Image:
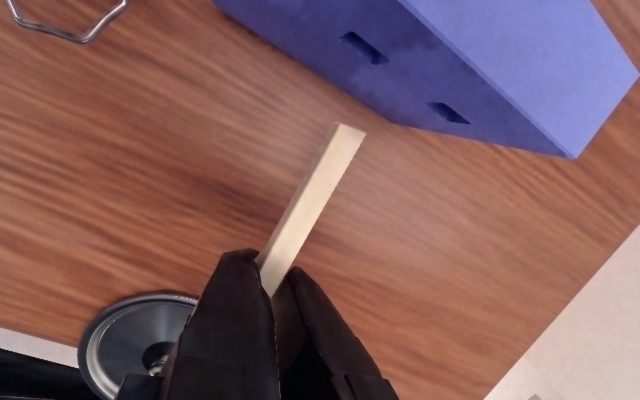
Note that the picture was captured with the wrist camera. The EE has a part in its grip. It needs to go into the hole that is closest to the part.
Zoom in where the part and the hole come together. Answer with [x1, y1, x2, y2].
[230, 0, 480, 250]
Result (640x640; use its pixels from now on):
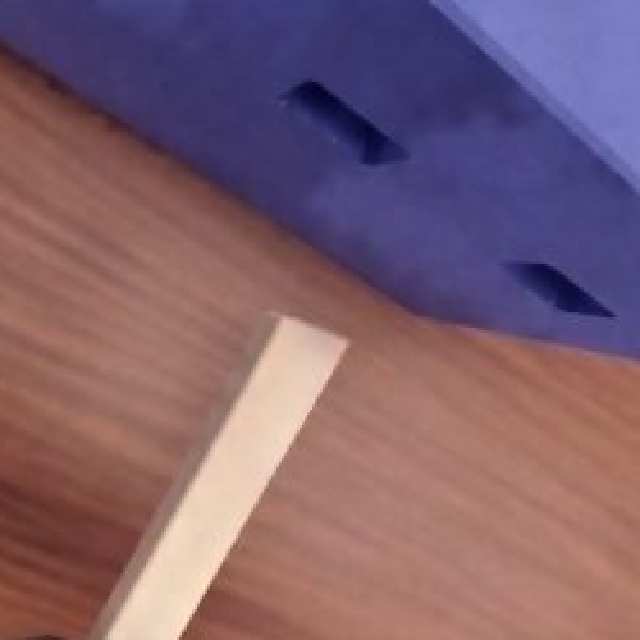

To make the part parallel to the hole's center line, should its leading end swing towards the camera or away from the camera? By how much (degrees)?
2° towards

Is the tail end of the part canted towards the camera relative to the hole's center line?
Yes

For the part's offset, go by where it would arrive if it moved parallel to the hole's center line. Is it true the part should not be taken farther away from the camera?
No

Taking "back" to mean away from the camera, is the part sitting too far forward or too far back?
too far forward

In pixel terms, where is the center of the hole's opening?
(342, 127)

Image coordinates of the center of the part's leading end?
(311, 319)

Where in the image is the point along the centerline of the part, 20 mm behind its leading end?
(217, 494)

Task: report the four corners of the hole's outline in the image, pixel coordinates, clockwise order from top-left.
(275, 99), (311, 77), (413, 157), (366, 167)

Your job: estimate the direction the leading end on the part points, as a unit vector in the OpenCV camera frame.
[0.47, -0.86, -0.17]

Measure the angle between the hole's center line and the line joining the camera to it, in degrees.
72

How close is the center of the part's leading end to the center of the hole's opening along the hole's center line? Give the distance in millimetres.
18.2 mm

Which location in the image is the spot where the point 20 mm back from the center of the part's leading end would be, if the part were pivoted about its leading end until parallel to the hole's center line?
(216, 492)

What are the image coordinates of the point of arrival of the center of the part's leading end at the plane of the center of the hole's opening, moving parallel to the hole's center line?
(409, 143)
